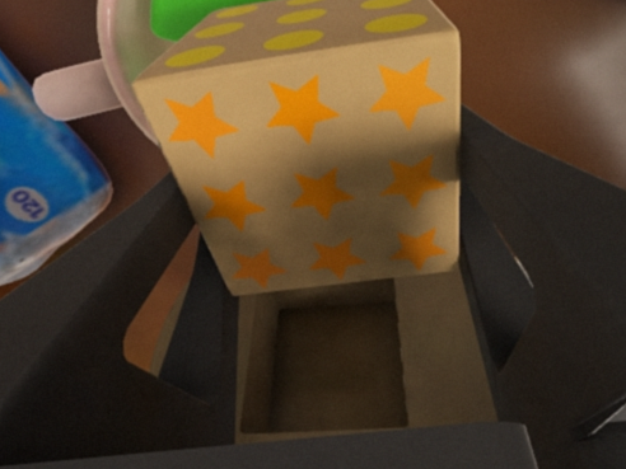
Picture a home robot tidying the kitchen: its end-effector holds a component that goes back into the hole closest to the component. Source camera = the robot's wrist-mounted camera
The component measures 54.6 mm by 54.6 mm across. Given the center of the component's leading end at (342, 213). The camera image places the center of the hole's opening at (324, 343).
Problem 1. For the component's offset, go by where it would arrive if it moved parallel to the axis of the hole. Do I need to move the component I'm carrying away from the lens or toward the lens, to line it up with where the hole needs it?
I need to move it toward the lens.
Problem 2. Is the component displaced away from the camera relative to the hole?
Yes
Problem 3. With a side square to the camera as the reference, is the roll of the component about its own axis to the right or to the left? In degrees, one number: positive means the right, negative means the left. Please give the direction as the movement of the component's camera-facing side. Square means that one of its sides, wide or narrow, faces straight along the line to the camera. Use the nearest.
-7.1
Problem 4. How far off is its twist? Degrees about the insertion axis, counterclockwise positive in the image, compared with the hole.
+1.9
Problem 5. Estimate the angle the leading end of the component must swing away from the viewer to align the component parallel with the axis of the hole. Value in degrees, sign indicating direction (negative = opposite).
15.9
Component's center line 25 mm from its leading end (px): (326, 138)
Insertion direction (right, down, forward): [0.12, 0.61, 0.78]
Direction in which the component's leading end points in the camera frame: [0.15, 0.80, 0.57]
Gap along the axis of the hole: 54.3 mm
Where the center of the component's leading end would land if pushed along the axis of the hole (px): (360, 292)
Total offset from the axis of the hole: 23.7 mm
